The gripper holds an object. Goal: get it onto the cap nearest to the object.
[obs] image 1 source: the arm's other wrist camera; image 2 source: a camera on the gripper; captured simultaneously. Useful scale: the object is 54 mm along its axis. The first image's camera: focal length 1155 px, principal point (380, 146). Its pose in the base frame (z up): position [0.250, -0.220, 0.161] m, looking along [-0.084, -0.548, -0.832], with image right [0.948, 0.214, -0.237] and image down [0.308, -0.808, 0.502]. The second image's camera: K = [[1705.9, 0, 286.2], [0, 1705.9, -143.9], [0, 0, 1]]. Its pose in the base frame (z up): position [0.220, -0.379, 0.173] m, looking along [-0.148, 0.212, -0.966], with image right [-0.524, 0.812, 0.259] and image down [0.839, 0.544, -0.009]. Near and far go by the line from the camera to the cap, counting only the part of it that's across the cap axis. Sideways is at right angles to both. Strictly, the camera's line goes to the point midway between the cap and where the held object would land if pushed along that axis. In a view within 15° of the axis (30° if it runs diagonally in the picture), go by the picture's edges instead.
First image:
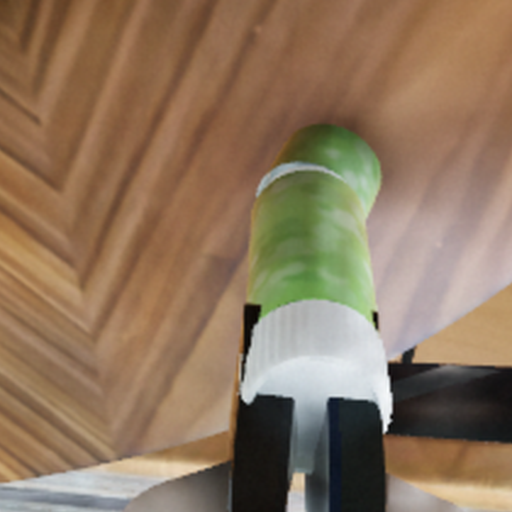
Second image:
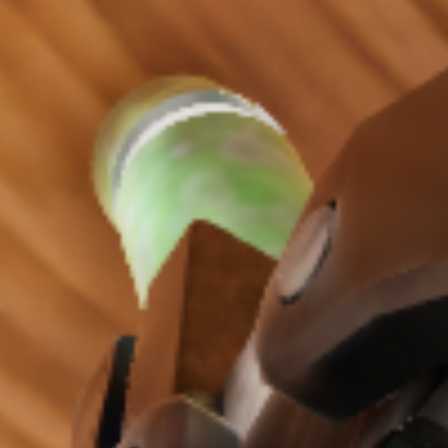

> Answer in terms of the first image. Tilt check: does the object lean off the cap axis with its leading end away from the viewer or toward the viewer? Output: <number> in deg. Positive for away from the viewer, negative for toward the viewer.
13
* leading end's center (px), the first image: (307, 207)
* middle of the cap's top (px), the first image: (317, 193)
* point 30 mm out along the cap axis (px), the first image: (258, 305)
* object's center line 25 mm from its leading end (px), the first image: (309, 289)
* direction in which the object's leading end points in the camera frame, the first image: [-0.06, -0.42, 0.90]
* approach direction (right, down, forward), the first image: [0.24, -0.50, 0.83]
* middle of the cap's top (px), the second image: (196, 176)
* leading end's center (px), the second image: (201, 175)
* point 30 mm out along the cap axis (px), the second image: (273, 239)
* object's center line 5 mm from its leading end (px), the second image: (212, 200)
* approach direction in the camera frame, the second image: [-0.26, 0.01, 0.97]
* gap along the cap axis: 3.6 mm
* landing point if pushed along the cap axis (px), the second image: (194, 169)
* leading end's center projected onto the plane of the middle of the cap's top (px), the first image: (313, 195)
